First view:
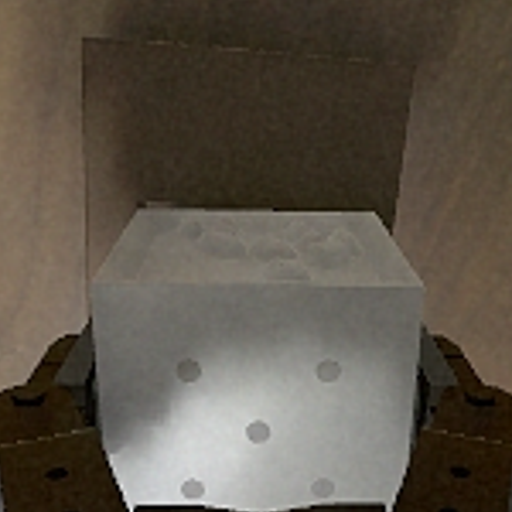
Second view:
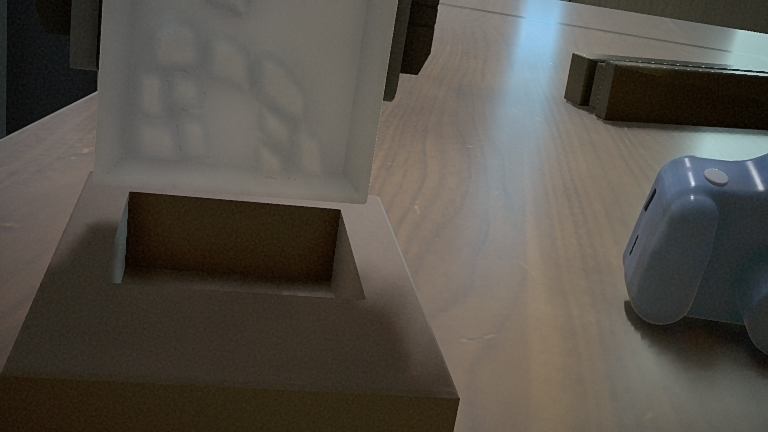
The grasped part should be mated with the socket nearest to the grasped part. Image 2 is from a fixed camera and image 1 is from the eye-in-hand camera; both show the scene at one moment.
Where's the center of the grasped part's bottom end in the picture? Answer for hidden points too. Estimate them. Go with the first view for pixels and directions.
(256, 321)
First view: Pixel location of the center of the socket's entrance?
(238, 309)
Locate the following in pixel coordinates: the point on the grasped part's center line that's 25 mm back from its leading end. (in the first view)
(257, 365)
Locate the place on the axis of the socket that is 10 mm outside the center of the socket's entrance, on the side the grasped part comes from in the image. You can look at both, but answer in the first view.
(238, 322)
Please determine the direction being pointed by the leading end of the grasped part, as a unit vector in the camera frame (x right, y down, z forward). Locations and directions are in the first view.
[-0.05, -0.39, 0.92]
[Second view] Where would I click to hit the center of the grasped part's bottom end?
(227, 155)
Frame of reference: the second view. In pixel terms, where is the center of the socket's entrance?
(237, 240)
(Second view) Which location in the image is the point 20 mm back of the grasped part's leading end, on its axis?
(236, 65)
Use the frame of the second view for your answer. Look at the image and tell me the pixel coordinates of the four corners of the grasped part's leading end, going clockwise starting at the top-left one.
(109, 112), (328, 133), (367, 205), (92, 184)
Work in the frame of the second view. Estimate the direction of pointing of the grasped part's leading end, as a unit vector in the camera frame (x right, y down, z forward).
[-0.15, 0.93, 0.33]
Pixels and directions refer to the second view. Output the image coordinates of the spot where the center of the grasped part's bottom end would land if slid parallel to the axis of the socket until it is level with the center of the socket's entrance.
(219, 247)
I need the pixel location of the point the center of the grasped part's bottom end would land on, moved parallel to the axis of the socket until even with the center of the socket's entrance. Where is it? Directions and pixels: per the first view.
(255, 292)
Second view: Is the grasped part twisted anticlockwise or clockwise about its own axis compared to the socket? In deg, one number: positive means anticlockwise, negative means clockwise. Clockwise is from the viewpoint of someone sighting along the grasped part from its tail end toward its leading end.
3
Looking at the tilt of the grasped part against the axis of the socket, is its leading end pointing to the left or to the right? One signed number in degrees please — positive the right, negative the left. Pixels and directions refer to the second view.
-1
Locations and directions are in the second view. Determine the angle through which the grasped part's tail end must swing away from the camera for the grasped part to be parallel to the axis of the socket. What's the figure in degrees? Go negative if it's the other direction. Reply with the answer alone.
-1
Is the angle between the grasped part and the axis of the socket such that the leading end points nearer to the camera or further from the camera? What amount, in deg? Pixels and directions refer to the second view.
Nearer, 1°
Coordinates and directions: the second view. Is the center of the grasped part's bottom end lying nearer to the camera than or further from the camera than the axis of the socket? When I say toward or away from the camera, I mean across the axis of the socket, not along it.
Nearer
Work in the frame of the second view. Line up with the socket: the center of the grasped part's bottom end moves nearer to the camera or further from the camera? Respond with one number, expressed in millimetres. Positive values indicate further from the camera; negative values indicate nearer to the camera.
5.1
